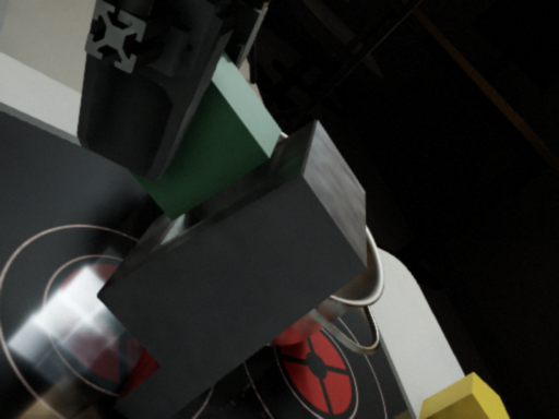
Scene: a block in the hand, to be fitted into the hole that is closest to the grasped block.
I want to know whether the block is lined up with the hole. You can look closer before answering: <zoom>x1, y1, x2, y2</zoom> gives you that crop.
<zoom>100, 90, 340, 330</zoom>
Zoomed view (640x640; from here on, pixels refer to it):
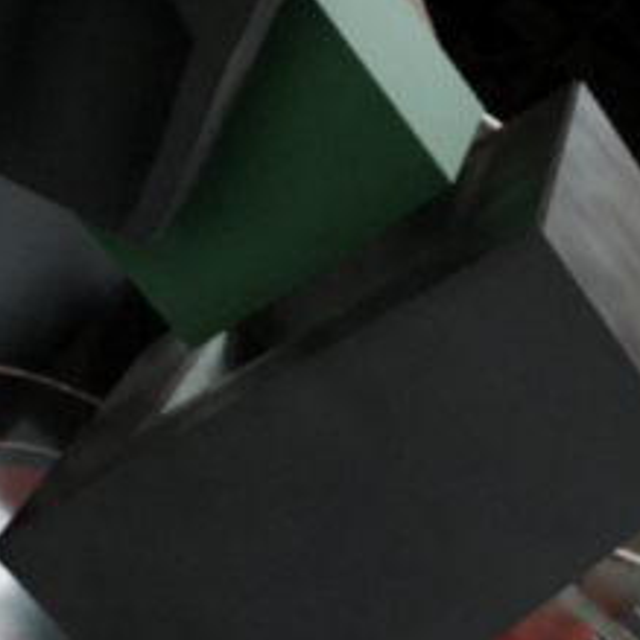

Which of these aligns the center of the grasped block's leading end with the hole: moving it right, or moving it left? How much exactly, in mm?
left, 6.2 mm

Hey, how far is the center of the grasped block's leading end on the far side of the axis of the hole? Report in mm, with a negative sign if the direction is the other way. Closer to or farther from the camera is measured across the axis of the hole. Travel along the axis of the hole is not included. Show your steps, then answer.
Leading end at (344, 227), hole at (320, 285)
Gap along the axis ≈ 3.2 mm
Pushed straight in, it lands at (360, 249)
Its miss has a component of 4.7 px farther from the camera
Scale that way ≈ 1.79 px/mm
Offset = 4.7 / 1.79 = 2.6 mm
Final answer: 2.6
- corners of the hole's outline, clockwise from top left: (233, 309), (471, 162), (431, 255), (157, 417)
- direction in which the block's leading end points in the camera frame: [0.58, 0.76, 0.29]
